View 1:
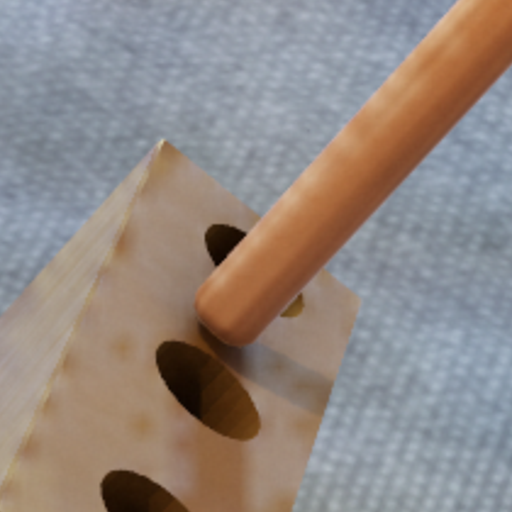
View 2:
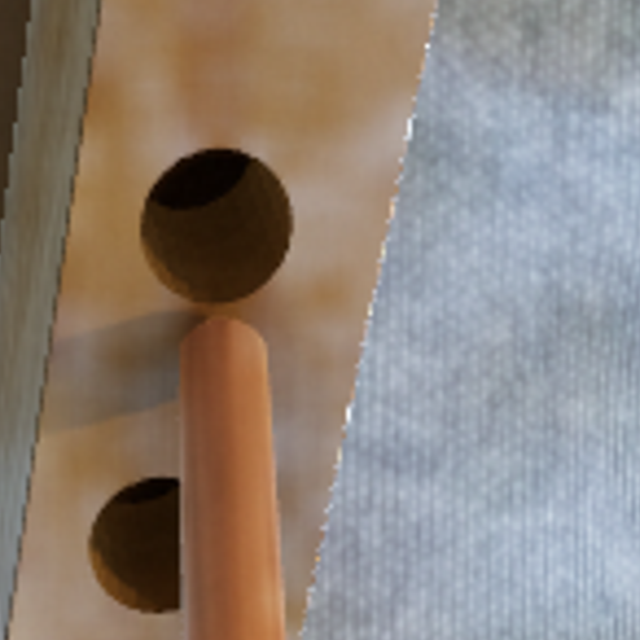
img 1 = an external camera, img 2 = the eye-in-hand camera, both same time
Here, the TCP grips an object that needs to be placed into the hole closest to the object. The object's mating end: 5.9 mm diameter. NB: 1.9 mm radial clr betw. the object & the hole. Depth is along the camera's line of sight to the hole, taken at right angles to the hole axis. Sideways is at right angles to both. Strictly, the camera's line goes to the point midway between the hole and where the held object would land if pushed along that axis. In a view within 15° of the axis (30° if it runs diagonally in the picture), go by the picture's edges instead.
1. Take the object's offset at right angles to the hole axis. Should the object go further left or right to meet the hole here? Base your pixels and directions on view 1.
right
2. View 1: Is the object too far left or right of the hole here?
left
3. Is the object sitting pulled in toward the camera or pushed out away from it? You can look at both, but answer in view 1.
Pushed out away from the camera, 6.7 mm.
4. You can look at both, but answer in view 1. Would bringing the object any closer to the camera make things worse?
No
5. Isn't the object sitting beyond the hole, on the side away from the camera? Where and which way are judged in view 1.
Yes
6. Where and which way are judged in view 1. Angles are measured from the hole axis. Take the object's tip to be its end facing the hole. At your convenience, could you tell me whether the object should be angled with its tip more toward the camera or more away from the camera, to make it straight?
Away
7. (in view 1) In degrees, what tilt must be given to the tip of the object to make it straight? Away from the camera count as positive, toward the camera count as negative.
+16°
